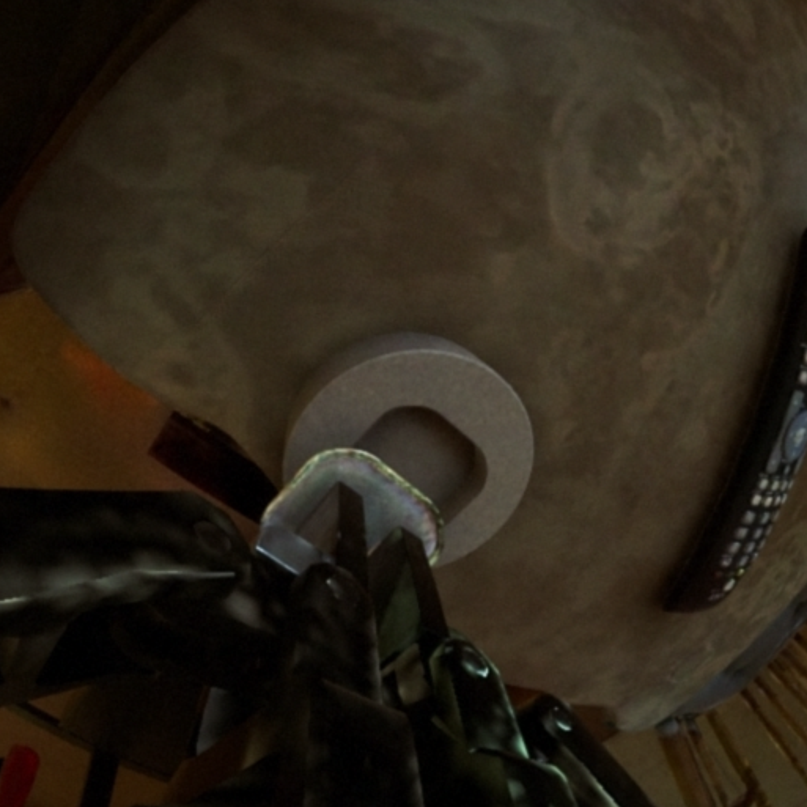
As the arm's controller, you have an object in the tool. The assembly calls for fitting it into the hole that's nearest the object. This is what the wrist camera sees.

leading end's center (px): (352, 533)
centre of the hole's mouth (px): (414, 476)
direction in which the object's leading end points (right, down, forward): [-0.12, -0.03, 0.99]
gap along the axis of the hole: 28.5 mm
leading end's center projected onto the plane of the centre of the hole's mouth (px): (344, 475)
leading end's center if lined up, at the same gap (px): (437, 532)
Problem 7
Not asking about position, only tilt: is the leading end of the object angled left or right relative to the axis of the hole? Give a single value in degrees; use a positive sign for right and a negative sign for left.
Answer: -4
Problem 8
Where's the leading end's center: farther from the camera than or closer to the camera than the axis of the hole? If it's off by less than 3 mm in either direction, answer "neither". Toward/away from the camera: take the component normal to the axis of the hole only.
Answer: closer
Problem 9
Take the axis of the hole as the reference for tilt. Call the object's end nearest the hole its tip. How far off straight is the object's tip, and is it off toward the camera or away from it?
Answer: 12°, away from the camera
